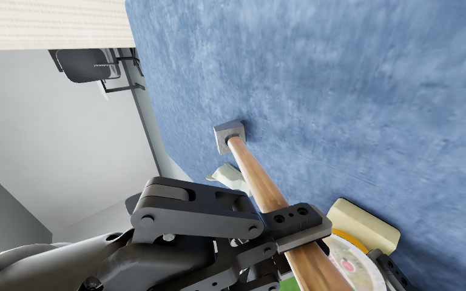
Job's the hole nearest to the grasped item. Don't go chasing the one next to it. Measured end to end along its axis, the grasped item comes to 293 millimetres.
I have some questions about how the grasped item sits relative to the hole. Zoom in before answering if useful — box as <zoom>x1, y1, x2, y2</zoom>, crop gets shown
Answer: <zoom>170, 100, 270, 200</zoom>
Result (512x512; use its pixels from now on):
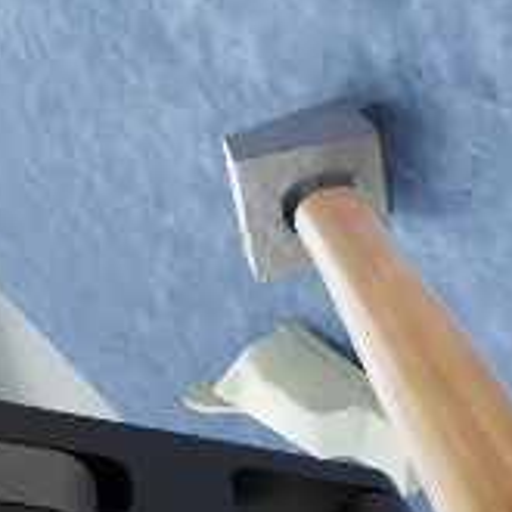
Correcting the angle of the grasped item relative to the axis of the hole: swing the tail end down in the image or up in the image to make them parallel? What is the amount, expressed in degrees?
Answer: 1° down
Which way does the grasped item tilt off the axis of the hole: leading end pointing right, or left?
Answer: Right
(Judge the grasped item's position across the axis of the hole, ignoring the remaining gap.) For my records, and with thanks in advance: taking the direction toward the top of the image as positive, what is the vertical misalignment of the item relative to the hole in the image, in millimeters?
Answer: +2.3 mm
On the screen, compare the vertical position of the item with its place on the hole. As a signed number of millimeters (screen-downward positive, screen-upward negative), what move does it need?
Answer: +2.3 mm
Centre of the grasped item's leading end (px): (331, 214)
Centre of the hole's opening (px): (323, 204)
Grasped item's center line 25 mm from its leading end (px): (345, 238)
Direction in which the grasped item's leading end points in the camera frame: [-0.18, -0.34, 0.92]
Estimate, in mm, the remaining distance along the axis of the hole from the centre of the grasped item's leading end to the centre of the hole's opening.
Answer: Can't tell exactly from this far: probably 2 to 34 mm. A closer look would help.
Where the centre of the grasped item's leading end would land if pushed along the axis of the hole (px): (320, 198)
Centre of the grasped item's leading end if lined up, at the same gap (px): (334, 219)
